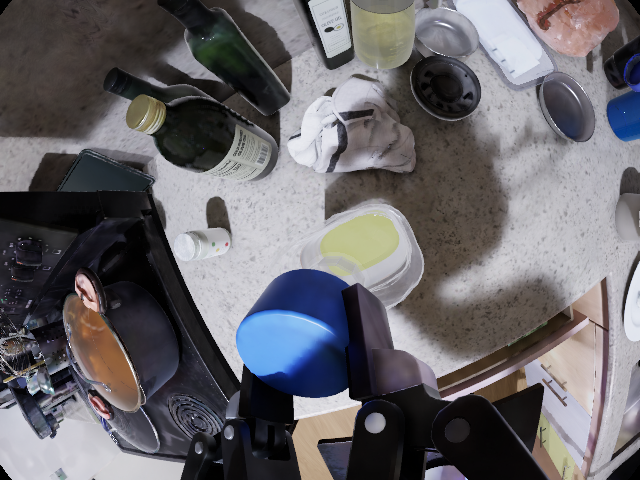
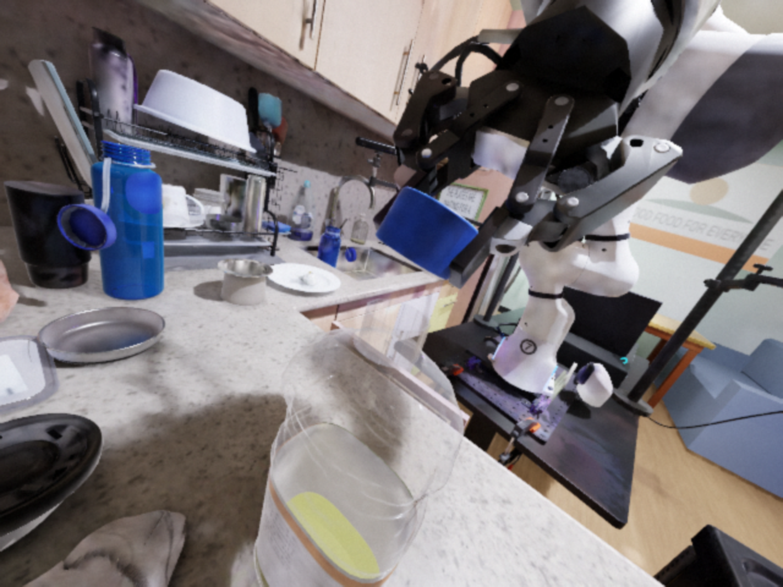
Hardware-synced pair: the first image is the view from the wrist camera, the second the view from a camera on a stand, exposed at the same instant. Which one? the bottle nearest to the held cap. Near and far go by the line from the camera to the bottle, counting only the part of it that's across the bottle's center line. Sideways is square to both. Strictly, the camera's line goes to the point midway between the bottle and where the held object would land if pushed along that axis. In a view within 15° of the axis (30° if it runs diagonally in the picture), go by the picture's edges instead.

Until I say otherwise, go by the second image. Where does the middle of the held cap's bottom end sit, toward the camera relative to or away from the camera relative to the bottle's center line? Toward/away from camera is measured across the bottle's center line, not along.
toward

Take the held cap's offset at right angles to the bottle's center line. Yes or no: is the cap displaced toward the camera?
Yes

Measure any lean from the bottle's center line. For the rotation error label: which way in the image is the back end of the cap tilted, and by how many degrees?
Right, 15°

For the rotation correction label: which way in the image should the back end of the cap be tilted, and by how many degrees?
Left, 15°

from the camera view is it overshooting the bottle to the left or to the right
to the left

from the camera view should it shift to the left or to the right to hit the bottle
to the right

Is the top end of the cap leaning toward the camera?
No

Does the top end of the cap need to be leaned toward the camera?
Yes
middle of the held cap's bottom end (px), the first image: (313, 314)
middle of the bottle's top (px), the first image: (328, 297)
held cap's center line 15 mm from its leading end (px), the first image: (303, 339)
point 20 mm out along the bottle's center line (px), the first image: (320, 311)
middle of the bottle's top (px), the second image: (398, 313)
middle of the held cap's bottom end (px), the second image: (411, 258)
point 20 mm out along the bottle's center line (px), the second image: (409, 279)
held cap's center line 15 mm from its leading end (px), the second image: (427, 231)
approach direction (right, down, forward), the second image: [-0.27, 0.90, 0.34]
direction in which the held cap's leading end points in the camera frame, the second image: [-0.52, 0.83, 0.21]
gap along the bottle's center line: 32 mm
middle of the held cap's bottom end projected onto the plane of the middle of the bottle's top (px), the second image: (393, 314)
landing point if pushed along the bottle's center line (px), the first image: (327, 291)
